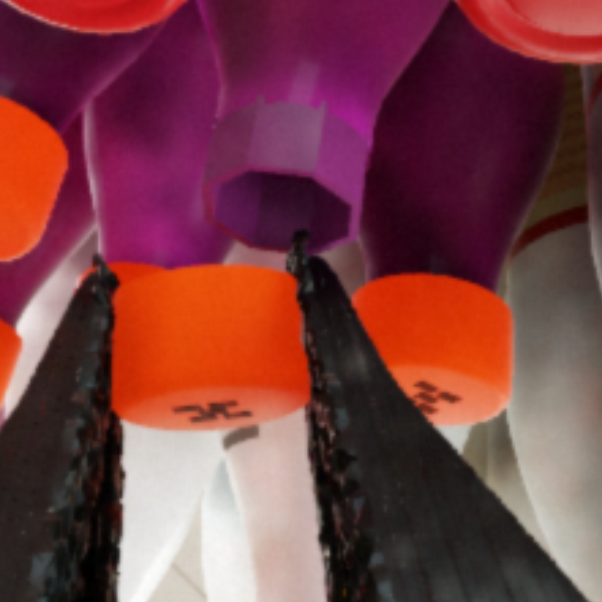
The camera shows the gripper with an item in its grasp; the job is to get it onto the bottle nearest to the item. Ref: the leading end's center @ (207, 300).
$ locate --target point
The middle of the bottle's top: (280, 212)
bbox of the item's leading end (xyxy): [106, 264, 307, 330]
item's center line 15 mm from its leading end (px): (212, 404)
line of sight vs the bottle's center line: 59°
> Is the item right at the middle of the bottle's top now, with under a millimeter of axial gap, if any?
no
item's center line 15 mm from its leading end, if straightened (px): (188, 398)
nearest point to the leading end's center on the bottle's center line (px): (271, 266)
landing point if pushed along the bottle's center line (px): (218, 248)
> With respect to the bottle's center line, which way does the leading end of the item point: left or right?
left
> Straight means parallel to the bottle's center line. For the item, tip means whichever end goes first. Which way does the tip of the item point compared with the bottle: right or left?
Left
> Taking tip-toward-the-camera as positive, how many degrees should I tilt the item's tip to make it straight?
-7 degrees
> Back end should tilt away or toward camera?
toward
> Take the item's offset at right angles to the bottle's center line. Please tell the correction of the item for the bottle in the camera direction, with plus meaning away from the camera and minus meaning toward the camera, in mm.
-14.0 mm
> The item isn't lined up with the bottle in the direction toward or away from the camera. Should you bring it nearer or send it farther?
Nearer
